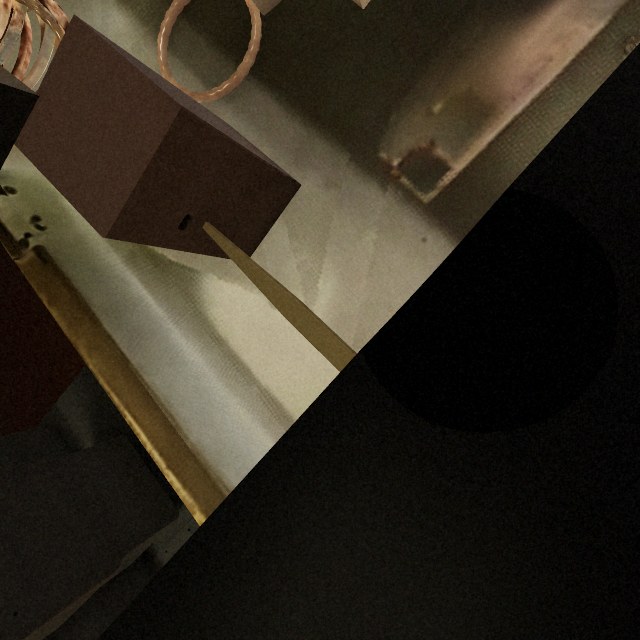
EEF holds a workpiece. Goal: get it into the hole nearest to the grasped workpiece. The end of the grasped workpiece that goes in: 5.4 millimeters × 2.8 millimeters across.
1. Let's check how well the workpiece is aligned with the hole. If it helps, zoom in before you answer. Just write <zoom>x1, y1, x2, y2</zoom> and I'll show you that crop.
<zoom>160, 170, 270, 280</zoom>
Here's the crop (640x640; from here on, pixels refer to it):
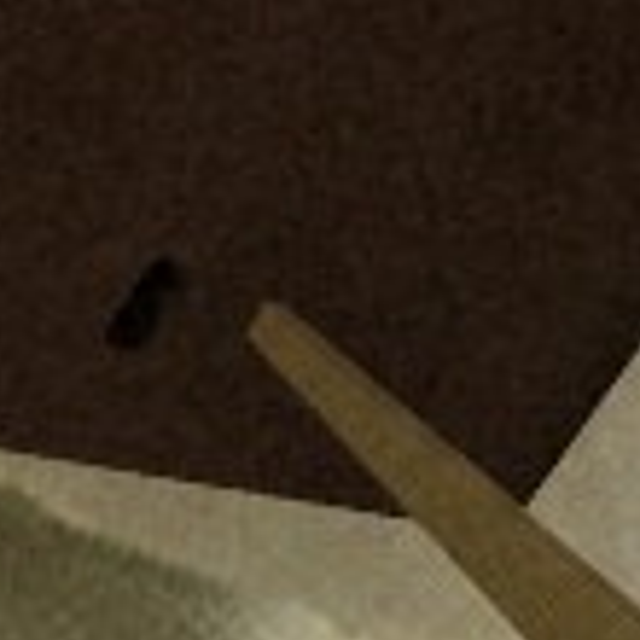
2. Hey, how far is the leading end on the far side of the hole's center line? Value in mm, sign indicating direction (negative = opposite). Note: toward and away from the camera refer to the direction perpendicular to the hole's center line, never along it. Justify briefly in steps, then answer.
Leading end at [265, 320], hole at [148, 305]
Gap along the axis ≈ 8.4 mm
Pushed straight in, it lands at [172, 232]
Its miss has a component of 33.7 px to the near side
Scale that way ≈ 10.94 px/mm
Offset = 33.7 / 10.94 = 3.1 mm
=> -3.1
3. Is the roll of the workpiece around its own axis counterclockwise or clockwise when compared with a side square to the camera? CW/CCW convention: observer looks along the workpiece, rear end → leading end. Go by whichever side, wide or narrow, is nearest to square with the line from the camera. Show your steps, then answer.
Across its leading end, its midline runs from [253, 338] to [277, 302]
Square to the camera, that would run from [249, 336] to [281, 304]
So it's rolled about 19° counterclockwise
=> Counterclockwise
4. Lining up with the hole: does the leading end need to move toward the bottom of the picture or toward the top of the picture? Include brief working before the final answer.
Leading end at [265, 320], hole at [148, 305]
Gap along the axis ≈ 8.4 mm
Pushed straight in, it lands at [172, 232]
Its miss has a component of 69.4 px toward the top of the picture
Scale that way ≈ 17.19 px/mm
Offset = 69.4 / 17.19 = 4.0 mm
=> Down
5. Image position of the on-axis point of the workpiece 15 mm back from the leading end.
[439, 487]
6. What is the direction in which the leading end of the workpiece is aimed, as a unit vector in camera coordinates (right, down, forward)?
[-0.71, -0.67, 0.23]
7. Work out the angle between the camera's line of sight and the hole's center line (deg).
54
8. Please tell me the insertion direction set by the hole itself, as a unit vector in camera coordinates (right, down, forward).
[-0.71, -0.66, 0.24]
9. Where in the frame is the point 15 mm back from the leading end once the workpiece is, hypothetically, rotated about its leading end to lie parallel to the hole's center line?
[439, 484]
